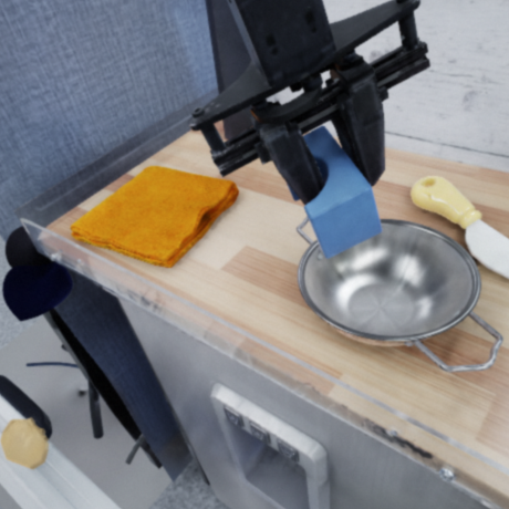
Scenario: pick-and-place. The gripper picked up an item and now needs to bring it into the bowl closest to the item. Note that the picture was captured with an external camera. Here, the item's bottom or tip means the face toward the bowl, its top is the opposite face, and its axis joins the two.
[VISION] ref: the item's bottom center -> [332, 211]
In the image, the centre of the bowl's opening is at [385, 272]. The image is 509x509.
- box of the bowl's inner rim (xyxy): [303, 223, 474, 335]
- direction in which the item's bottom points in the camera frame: [0.41, 0.54, 0.74]
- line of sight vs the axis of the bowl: 47°
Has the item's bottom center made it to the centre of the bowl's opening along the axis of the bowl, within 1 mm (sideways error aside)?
no
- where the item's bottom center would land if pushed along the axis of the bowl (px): [332, 263]
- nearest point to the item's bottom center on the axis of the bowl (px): [391, 218]
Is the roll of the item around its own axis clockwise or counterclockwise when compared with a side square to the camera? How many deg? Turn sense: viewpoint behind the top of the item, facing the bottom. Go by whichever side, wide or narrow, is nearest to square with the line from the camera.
7° counterclockwise
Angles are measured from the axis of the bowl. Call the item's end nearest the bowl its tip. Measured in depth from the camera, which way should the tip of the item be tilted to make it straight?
Toward the camera
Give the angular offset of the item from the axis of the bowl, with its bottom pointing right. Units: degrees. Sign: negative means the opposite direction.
14
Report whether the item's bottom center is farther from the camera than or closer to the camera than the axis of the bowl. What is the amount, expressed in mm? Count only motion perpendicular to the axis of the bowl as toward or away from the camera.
6 mm farther
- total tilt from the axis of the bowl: 17°
